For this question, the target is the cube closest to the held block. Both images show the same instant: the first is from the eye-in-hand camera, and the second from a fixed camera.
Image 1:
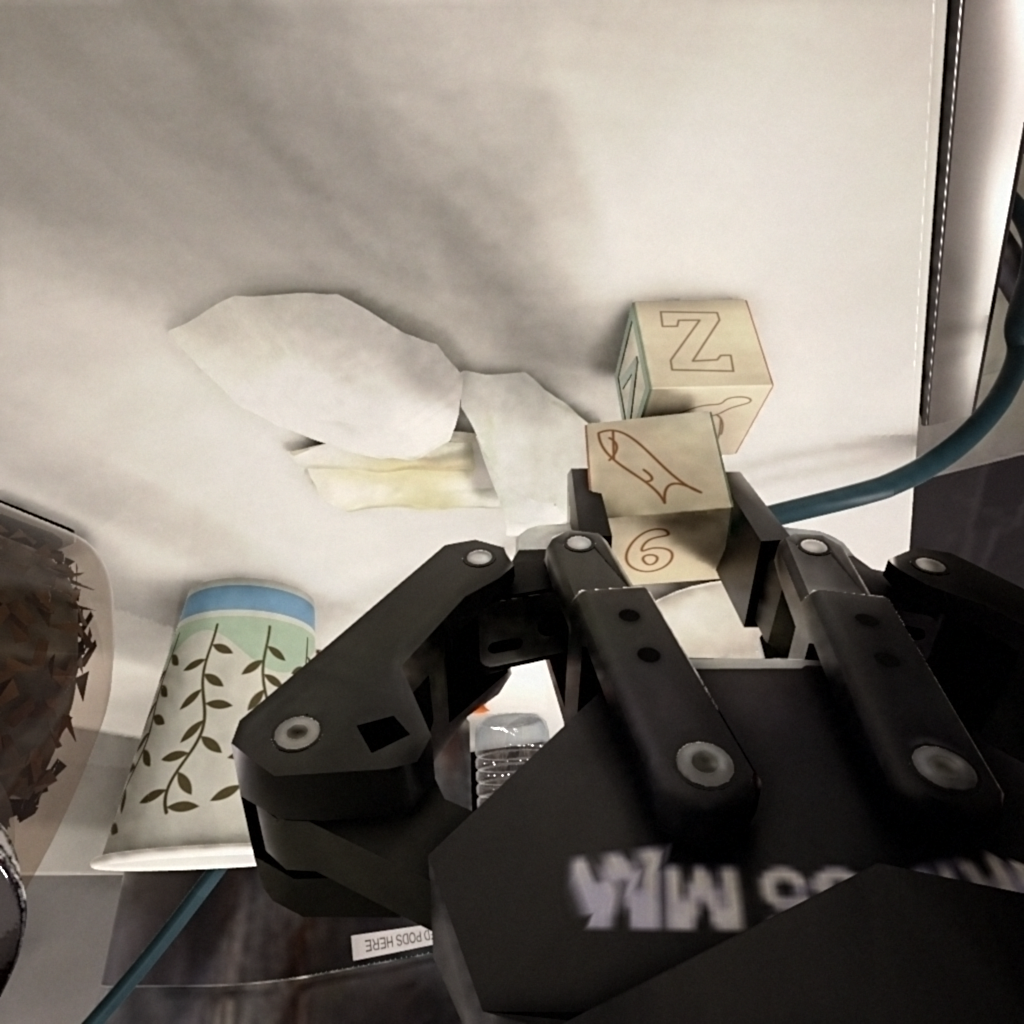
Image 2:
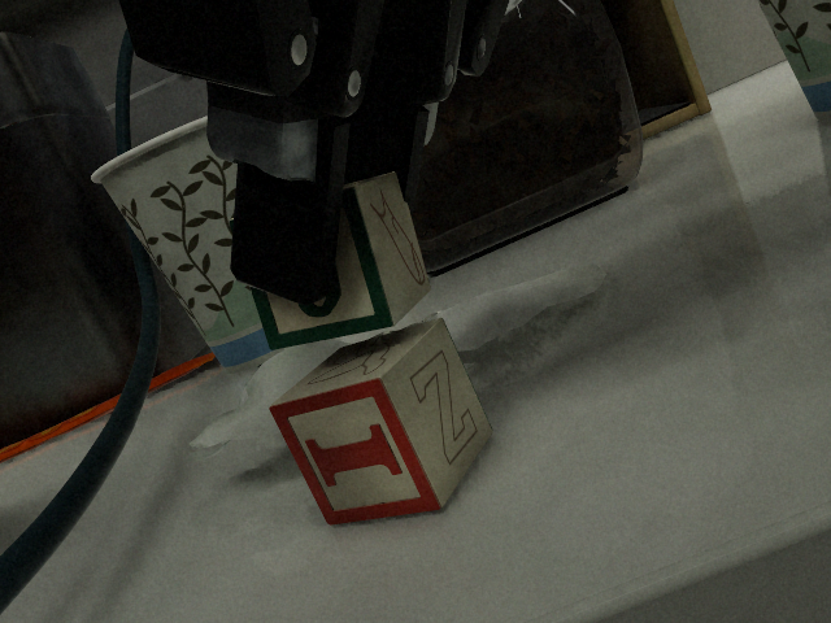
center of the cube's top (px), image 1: (696, 424)
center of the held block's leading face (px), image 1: (647, 456)
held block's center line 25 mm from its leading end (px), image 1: (658, 535)
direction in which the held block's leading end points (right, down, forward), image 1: [0.02, -0.80, 0.61]
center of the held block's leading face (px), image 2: (355, 319)
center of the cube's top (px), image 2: (357, 360)
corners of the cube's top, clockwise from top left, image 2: (266, 407), (340, 346), (443, 315), (379, 377)
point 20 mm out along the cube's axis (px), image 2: (317, 275)
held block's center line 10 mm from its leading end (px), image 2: (342, 277)
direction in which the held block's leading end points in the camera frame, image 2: [0.26, 0.94, 0.20]
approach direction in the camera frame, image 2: [0.41, 0.89, 0.20]
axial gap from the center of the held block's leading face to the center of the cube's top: 5.9 mm
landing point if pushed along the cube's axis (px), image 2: (365, 342)
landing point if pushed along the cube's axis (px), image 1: (644, 438)
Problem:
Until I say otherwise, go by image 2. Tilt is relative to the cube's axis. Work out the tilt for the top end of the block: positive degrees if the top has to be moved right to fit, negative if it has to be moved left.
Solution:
-9°
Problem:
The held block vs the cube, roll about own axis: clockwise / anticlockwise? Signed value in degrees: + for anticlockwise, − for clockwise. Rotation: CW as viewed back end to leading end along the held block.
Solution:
11
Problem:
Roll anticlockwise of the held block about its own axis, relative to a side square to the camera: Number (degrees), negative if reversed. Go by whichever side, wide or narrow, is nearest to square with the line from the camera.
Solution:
-24
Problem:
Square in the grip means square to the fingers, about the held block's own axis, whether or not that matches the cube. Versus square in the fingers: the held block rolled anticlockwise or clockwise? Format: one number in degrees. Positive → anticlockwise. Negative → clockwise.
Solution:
10
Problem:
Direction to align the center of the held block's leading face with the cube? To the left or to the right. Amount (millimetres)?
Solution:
left, 3.4 mm
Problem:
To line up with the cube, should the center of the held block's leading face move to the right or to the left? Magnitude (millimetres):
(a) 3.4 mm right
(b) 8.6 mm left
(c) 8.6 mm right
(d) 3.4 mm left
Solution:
d
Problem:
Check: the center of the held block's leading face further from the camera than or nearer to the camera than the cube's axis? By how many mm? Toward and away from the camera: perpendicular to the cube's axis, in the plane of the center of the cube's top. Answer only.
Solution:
further, 13.3 mm
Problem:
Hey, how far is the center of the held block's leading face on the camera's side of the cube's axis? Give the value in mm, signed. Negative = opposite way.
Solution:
-13.3
